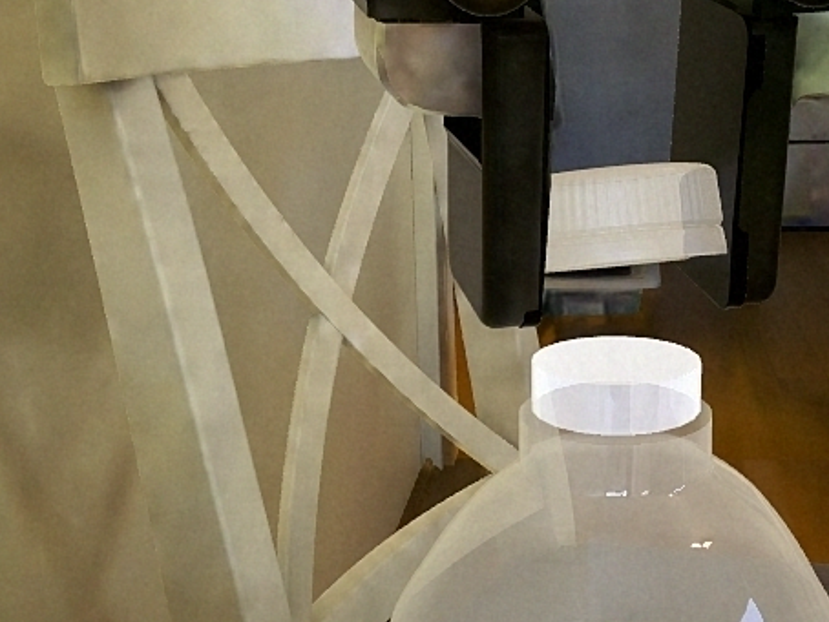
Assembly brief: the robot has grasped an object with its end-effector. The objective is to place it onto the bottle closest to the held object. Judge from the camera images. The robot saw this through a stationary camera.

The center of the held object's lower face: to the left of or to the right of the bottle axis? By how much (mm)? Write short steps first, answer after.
Leading end at (618, 264), bottle at (616, 358)
Gap along the axis ≈ 12.4 mm
Pushed straight on, it lands at (618, 358)
Its miss has a component of 1.8 px right
Scale that way ≈ 7.77 px/mm
Offset = 1.8 / 7.77 = 0.2 mm
So: 0.2 mm right
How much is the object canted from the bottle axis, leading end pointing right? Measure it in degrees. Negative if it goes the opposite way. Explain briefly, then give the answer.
Leading end at (618, 264)
10 mm back along its center line: (611, 186)
If it were straight, that would be at (619, 186)
The difference has a component of 8.3 px left
At about 7.93 px/mm, that's 8.3 / 7.93 = 1.0 mm
Its top leans asin(1.0 / 10) = 6° that way, so its leading end points right
So: 6
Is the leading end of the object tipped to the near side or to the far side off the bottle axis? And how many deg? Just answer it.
13° to the near side
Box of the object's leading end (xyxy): [510, 253, 728, 275]
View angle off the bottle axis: 74°
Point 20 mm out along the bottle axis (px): (617, 205)
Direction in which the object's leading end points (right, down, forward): [0.09, 1.00, -0.03]
